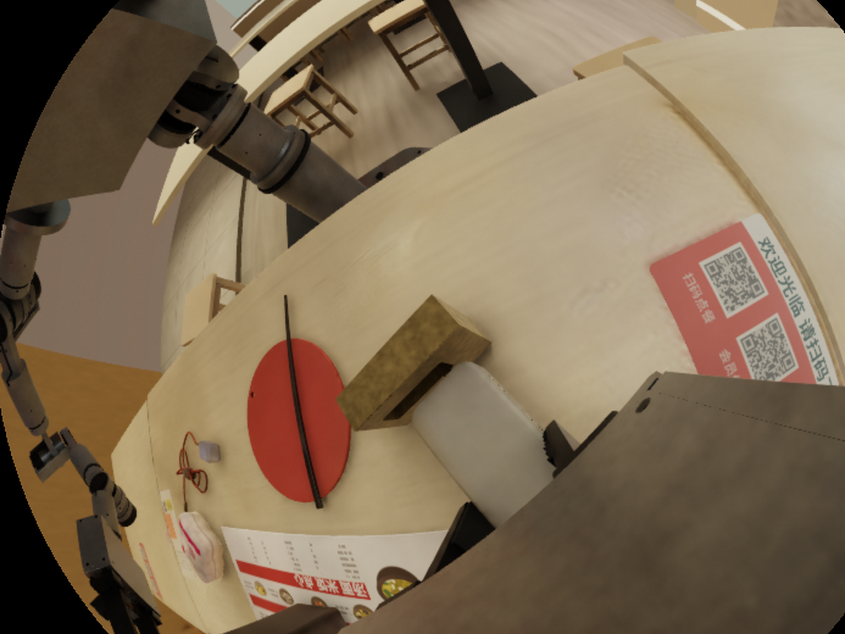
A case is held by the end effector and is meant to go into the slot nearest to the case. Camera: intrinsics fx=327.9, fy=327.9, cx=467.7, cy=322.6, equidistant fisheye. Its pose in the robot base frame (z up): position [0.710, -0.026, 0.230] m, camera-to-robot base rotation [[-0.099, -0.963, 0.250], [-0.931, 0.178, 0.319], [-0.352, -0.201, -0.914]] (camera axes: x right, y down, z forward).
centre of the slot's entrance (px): (417, 393)
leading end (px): (441, 388)
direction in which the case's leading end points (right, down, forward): [-0.62, -0.61, 0.50]
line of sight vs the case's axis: 65°
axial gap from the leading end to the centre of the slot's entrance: 12 mm
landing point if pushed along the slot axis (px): (430, 375)
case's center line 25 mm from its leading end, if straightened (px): (466, 419)
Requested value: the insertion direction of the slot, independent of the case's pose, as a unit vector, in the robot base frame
[0.81, 0.59, 0.00]
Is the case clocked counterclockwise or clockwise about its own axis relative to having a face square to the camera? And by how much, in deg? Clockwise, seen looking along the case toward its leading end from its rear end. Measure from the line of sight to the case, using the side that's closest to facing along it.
16° counterclockwise
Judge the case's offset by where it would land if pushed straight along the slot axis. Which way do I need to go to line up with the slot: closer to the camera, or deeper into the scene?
Deeper into the scene.
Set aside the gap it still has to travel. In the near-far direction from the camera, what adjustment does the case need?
Move it farther from the camera.
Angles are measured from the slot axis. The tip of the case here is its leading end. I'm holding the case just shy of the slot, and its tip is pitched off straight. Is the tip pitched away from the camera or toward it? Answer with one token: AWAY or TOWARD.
AWAY
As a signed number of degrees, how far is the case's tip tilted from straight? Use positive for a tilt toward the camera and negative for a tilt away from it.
-7°
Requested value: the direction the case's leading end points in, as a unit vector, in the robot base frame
[0.77, 0.63, -0.12]
